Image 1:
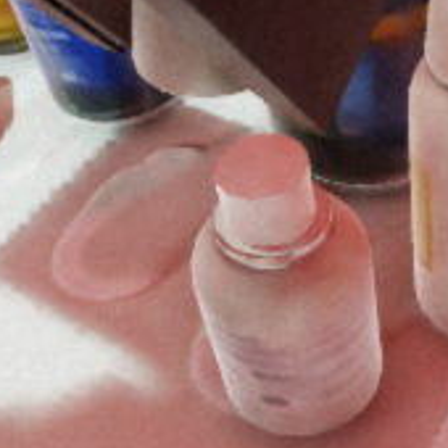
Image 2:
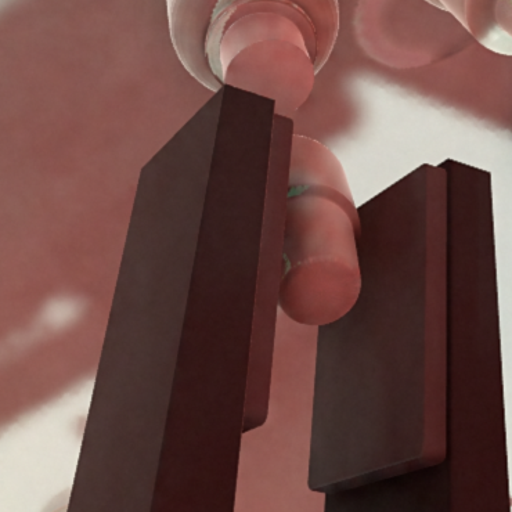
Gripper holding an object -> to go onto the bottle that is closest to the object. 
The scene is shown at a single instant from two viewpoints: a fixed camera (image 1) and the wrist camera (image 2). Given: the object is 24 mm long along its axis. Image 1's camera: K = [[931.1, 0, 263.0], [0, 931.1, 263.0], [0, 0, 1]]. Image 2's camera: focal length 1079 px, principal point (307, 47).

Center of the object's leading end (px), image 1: (212, 54)
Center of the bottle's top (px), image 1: (260, 164)
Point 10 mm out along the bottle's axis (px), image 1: (249, 113)
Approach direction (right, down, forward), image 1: [0.15, 0.65, 0.75]
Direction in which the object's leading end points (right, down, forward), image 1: [0.04, 0.70, 0.71]
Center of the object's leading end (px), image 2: (278, 195)
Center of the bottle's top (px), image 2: (269, 80)
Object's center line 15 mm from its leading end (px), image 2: (303, 253)
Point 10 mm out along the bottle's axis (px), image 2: (276, 112)
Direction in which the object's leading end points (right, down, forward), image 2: [-0.24, -0.37, 0.90]
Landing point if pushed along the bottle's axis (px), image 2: (260, 109)
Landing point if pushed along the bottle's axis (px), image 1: (244, 189)
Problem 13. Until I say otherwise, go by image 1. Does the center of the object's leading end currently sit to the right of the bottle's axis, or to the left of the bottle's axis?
Left
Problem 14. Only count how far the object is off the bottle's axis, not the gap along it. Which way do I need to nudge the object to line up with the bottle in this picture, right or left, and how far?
Right, 3.1 mm
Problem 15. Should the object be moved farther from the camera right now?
Yes
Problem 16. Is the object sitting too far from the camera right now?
No
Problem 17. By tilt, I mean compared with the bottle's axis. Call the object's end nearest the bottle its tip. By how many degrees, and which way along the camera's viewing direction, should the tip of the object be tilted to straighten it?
3° away from the camera
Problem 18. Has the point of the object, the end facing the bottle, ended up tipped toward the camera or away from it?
Toward the camera
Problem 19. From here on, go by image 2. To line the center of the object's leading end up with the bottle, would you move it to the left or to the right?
Right
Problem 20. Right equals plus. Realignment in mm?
2.4 mm
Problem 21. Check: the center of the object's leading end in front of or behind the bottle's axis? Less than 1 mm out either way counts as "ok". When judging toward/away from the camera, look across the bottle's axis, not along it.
Behind
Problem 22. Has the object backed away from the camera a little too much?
Yes
